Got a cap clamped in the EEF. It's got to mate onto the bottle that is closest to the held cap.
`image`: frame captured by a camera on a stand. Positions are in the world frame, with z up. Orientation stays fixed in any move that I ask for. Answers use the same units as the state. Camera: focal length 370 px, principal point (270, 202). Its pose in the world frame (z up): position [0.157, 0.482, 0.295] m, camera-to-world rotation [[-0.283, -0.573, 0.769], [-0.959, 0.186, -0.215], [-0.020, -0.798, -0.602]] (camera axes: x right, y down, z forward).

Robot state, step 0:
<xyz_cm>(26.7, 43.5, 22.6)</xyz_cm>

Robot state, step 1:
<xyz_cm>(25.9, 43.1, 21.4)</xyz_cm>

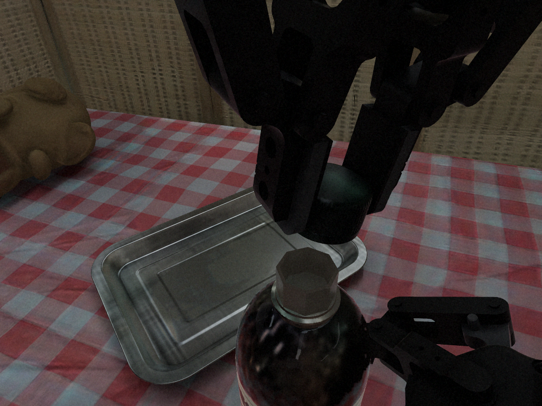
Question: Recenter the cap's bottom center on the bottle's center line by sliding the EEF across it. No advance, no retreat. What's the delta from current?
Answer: (-0.9, 0.9, 0.0)
